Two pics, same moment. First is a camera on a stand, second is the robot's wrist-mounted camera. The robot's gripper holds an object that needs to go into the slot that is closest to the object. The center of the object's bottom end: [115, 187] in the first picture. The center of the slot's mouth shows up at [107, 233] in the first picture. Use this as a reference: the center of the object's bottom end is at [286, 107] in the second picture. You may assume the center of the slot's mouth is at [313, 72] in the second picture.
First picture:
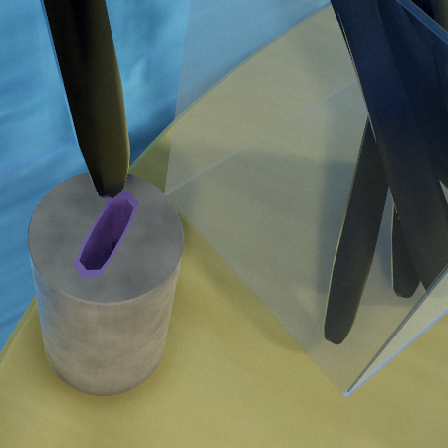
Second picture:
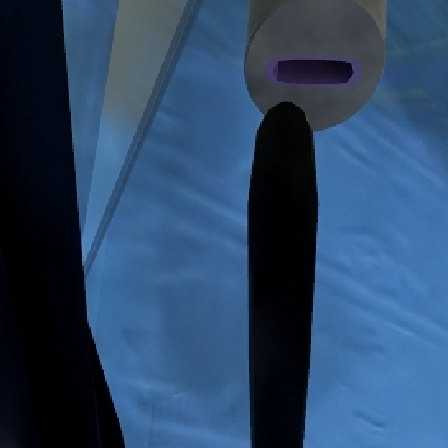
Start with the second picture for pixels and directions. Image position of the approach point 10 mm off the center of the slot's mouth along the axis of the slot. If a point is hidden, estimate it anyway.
[311, 113]

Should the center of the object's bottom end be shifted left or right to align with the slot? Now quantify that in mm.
Right, 5.1 mm

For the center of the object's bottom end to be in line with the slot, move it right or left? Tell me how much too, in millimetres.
Right, 5.1 mm

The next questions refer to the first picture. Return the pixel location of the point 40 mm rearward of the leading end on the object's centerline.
[79, 5]

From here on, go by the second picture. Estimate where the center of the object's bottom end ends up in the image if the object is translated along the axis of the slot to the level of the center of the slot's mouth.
[287, 75]

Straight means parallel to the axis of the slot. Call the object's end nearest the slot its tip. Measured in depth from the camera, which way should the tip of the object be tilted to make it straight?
Away from the camera

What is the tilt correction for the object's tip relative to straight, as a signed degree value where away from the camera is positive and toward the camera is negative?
+8°

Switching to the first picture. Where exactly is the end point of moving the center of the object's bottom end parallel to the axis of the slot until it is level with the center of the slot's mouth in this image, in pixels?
[115, 210]

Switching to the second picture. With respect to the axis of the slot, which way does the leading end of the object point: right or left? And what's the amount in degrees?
0°

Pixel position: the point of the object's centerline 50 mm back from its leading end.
[273, 354]

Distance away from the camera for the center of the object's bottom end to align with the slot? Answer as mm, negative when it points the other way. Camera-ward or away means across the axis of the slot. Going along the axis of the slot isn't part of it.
-0.4

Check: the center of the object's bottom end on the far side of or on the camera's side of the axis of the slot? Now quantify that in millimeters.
Far side, 0.4 mm

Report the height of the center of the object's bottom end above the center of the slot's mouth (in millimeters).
7.7 mm

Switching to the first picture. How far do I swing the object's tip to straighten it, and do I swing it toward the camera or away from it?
3°, away from the camera

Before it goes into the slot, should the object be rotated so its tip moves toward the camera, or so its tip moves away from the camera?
It should be rotated so its tip moves away from the camera.

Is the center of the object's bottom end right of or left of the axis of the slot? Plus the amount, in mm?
Right, 1.3 mm
